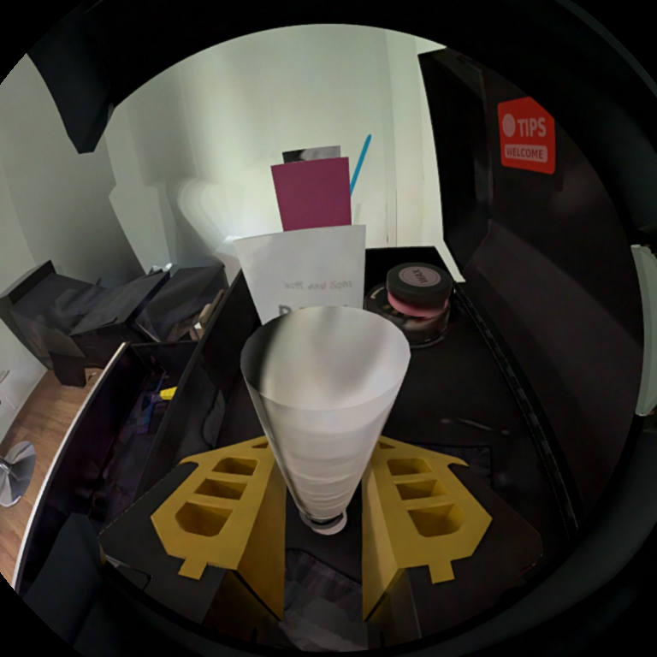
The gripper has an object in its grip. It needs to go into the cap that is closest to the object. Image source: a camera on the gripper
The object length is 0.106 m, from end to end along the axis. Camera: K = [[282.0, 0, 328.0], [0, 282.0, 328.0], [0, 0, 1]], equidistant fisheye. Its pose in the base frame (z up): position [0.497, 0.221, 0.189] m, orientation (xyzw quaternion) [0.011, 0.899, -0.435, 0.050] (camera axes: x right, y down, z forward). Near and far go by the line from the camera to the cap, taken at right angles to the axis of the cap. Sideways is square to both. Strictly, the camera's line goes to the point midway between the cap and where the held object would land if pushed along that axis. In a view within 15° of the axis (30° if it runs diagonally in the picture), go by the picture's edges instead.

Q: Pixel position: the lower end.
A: (321, 506)
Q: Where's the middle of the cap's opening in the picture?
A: (322, 508)
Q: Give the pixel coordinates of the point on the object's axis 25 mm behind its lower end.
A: (321, 491)
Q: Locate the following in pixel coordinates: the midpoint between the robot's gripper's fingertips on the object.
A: (324, 442)
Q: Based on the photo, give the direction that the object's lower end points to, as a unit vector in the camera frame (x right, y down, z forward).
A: [-0.03, 0.78, 0.62]
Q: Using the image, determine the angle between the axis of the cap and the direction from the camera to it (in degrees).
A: 16.7
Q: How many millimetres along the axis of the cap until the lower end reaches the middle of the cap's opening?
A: 3.6 mm
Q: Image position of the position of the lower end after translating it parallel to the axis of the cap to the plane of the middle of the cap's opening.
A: (322, 508)
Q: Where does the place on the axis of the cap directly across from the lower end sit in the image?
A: (321, 506)
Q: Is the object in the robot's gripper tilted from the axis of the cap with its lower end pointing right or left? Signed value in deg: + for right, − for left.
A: -6.7
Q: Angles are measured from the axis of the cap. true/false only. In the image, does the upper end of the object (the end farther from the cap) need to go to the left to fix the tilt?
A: true
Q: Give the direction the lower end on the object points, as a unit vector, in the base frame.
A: [0.13, 0.00, -0.99]
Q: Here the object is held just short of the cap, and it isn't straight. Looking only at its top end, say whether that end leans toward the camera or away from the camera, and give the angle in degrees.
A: Toward the camera, 3.1°
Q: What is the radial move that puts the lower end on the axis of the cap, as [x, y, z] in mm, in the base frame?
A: [0.0, -0.2, 0.0]
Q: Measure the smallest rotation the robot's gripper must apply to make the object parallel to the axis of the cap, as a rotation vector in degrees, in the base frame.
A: [0, 7, 0]
